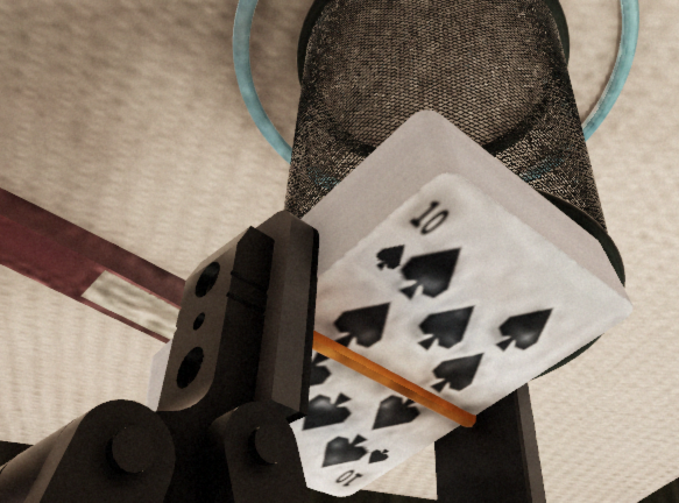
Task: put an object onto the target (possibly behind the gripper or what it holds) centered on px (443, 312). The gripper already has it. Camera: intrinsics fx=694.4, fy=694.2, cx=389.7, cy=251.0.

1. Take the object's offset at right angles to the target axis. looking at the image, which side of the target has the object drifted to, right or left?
left
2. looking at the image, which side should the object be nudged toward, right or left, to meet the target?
right
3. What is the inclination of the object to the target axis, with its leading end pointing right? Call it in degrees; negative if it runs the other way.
-7.9
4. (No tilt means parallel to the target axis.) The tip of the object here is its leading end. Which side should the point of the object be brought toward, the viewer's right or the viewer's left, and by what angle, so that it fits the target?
The viewer's right, 7.9°
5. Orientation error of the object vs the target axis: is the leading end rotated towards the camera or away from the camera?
away
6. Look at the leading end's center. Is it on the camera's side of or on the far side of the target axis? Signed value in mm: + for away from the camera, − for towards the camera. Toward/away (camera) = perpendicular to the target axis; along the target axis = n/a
-17.3
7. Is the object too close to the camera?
Yes.
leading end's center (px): (371, 304)
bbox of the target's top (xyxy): [264, 185, 626, 398]
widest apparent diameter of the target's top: 362 px
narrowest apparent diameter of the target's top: 210 px
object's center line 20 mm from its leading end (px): (384, 380)
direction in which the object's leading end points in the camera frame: [-0.14, -0.68, 0.72]
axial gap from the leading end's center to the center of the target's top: 9.3 mm
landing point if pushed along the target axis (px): (372, 269)
